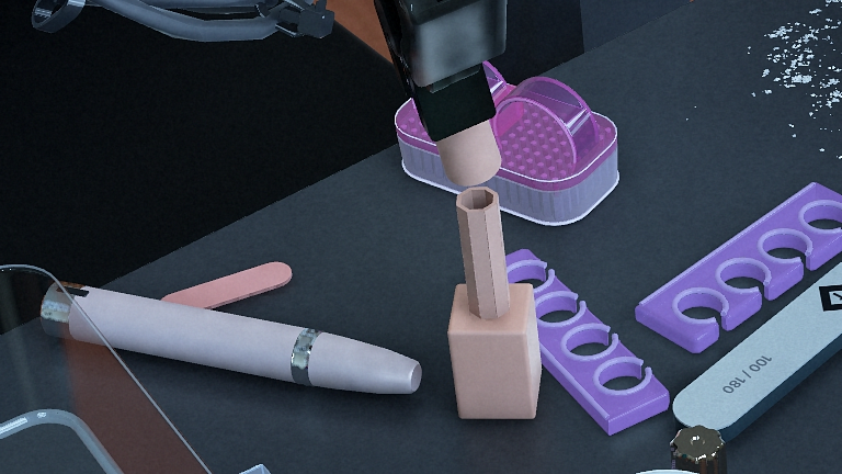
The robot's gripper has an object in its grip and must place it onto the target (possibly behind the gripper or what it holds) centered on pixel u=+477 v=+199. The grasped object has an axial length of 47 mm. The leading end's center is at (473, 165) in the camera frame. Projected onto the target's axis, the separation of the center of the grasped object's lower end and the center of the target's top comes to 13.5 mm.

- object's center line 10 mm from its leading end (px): (465, 142)
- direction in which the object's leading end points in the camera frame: [0.24, 0.67, 0.70]
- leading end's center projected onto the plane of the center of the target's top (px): (477, 199)
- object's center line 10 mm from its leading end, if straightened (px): (470, 139)
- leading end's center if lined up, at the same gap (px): (472, 164)
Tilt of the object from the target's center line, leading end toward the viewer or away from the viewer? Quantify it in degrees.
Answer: away, 7.4 deg
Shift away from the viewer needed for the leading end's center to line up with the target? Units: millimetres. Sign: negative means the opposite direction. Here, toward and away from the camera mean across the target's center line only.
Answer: 0
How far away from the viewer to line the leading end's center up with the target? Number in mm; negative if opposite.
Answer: 0
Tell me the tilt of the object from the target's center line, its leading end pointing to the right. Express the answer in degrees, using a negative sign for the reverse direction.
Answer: 8.4
